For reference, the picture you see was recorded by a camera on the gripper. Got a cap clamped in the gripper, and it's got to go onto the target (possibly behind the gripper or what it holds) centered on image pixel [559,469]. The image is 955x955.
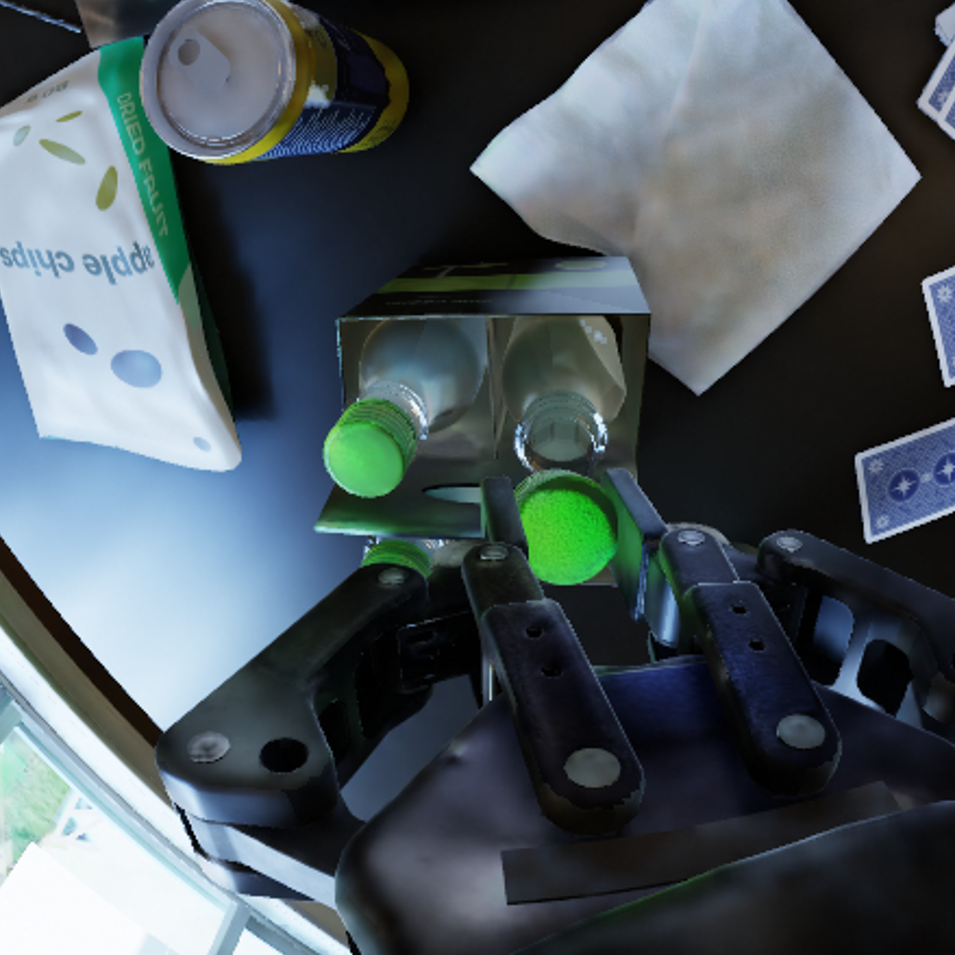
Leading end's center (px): [554, 520]
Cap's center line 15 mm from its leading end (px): [566, 529]
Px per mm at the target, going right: 3.5
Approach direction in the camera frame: [0.15, -0.37, 0.92]
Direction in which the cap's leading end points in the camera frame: [-0.05, 0.03, 1.00]
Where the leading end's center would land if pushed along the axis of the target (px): [557, 471]
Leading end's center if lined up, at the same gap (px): [556, 518]
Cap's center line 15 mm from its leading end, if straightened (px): [552, 554]
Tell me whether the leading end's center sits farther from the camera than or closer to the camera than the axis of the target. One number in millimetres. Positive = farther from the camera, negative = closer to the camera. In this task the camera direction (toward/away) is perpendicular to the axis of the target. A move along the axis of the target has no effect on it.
1
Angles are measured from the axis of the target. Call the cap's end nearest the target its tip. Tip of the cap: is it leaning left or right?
Left.
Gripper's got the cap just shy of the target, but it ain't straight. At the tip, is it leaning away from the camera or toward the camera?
Away
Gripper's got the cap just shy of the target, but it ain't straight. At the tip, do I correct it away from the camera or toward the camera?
Toward
